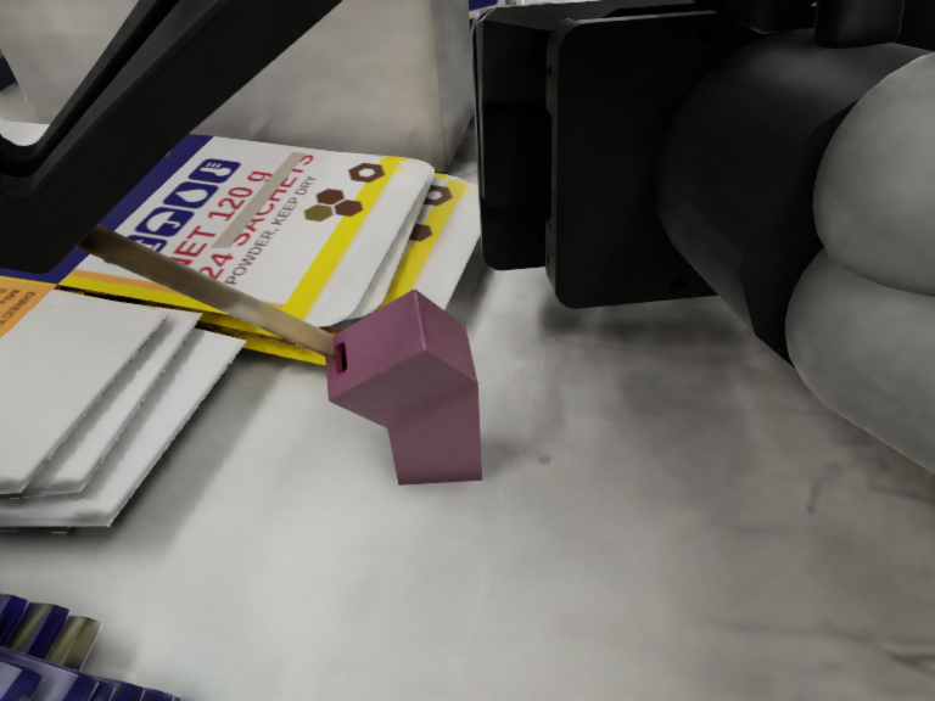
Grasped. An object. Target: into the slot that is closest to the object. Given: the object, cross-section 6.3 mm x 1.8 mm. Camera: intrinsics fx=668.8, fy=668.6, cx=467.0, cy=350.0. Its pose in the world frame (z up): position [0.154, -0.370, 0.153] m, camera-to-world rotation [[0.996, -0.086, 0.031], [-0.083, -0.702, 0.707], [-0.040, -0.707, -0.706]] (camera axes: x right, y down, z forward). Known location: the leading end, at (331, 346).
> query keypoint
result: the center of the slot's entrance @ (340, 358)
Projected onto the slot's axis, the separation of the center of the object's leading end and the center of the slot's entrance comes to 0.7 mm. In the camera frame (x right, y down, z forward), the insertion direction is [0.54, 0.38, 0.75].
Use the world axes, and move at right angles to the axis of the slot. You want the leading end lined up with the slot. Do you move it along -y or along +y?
-y
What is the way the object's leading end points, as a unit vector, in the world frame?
[0.62, 0.19, -0.76]
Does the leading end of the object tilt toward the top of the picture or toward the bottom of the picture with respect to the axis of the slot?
up
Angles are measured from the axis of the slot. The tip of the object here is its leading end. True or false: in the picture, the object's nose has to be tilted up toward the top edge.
False
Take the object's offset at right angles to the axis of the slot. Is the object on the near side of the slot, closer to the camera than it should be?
No
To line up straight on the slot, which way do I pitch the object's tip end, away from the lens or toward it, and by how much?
Away from the lens, 5°
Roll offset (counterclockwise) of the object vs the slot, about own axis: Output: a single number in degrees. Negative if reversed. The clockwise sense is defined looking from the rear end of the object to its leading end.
1
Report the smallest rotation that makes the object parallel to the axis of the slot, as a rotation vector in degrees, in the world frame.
[0, 6, 2]
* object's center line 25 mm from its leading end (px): (231, 301)
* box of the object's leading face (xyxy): [327, 334, 334, 358]
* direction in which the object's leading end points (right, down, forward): [0.63, 0.35, 0.69]
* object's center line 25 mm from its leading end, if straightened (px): (240, 296)
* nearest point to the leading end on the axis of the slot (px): (338, 356)
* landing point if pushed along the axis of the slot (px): (333, 347)
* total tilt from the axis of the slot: 7°
